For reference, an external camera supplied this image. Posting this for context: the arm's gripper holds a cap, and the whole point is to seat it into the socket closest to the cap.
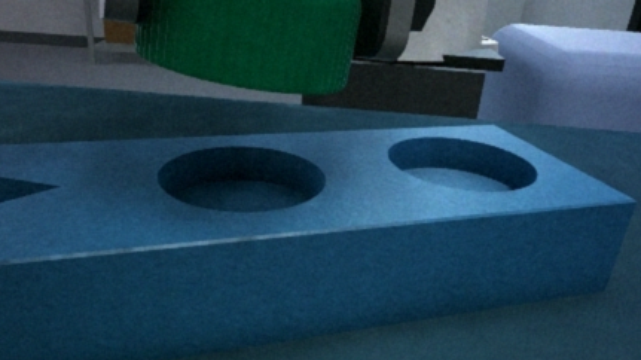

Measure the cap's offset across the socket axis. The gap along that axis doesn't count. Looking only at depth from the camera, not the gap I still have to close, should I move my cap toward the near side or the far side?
Toward the far side.
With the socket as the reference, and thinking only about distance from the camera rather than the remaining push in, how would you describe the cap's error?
Closer to the camera than the target
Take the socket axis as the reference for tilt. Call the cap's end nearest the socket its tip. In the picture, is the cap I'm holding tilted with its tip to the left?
Yes
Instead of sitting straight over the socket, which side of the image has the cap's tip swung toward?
Left
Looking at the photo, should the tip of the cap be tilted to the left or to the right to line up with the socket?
To the right.
